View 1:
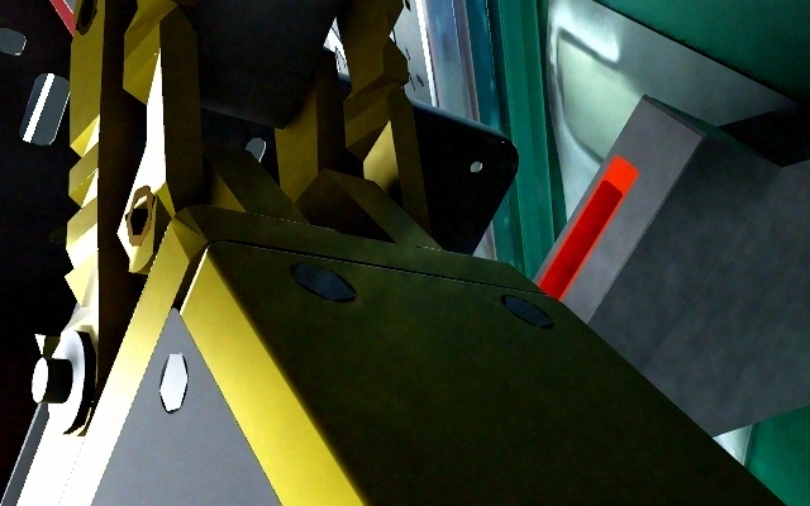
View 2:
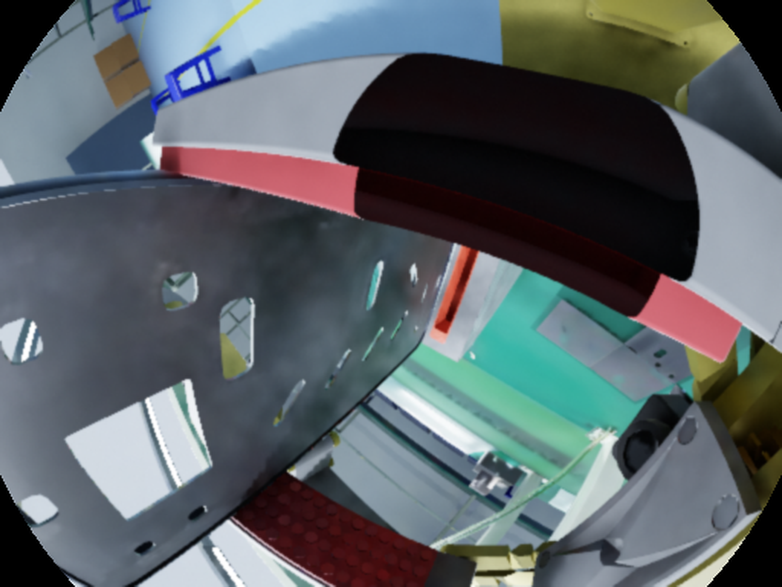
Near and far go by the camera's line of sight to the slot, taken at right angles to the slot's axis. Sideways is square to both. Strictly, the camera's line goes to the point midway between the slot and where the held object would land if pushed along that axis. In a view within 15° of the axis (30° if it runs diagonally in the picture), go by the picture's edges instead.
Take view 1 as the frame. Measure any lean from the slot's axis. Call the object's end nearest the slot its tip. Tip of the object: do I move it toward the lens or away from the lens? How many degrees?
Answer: Toward the lens, 4°

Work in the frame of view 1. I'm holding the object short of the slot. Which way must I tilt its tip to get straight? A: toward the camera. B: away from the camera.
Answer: A

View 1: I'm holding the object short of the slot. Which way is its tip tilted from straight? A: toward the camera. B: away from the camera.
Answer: B

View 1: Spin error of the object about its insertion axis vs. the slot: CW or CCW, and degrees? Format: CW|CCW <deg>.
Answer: CCW 2

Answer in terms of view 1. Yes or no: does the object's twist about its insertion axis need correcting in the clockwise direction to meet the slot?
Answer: Yes

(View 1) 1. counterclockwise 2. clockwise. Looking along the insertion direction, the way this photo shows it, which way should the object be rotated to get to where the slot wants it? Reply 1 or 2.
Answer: 2

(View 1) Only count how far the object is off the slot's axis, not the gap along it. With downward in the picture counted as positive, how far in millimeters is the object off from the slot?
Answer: -3.9 mm

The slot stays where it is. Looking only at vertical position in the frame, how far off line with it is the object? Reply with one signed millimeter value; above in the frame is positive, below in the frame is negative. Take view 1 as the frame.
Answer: +3.9 mm

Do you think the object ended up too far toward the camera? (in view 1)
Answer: No

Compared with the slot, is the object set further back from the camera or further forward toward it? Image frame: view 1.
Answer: Further back

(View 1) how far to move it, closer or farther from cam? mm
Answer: closer, 2.8 mm
